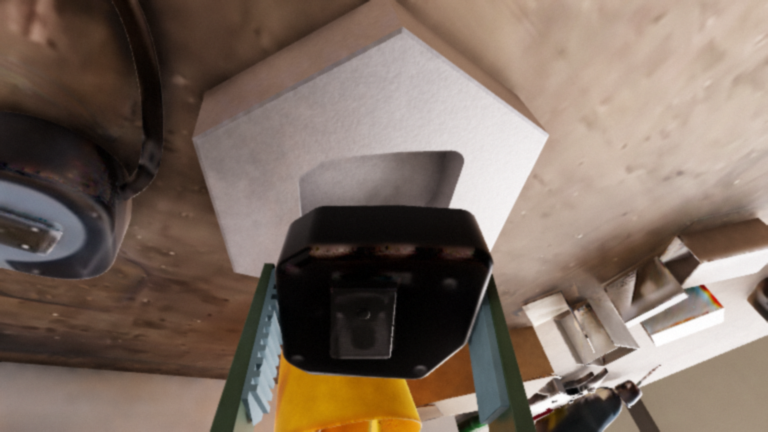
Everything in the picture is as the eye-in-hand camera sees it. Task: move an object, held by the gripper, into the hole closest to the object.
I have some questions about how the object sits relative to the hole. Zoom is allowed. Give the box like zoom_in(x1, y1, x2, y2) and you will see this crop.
zoom_in(160, 50, 530, 420)
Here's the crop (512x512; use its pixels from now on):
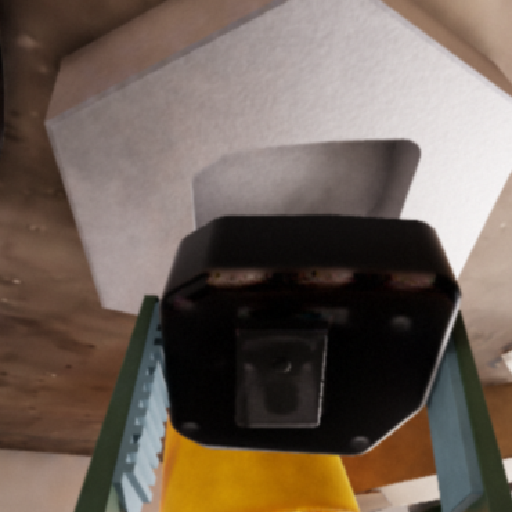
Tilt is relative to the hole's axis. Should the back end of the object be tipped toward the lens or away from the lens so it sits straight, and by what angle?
Away from the lens, 15°
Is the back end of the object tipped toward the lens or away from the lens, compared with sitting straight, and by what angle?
Toward the lens, 15°
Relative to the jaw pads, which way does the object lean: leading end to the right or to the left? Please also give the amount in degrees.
0°
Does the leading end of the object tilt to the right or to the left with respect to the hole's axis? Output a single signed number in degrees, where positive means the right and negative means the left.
7
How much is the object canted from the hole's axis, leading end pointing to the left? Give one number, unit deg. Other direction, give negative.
-7
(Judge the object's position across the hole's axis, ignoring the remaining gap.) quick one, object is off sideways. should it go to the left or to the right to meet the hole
to the right
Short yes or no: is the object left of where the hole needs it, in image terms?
Yes
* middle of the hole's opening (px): [301, 221]
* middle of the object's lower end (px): [300, 305]
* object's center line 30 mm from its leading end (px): [300, 383]
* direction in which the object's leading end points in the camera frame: [-0.01, -0.55, 0.83]
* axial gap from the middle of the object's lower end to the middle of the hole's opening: 34.9 mm
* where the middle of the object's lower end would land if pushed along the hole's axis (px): [284, 224]
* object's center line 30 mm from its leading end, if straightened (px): [318, 396]
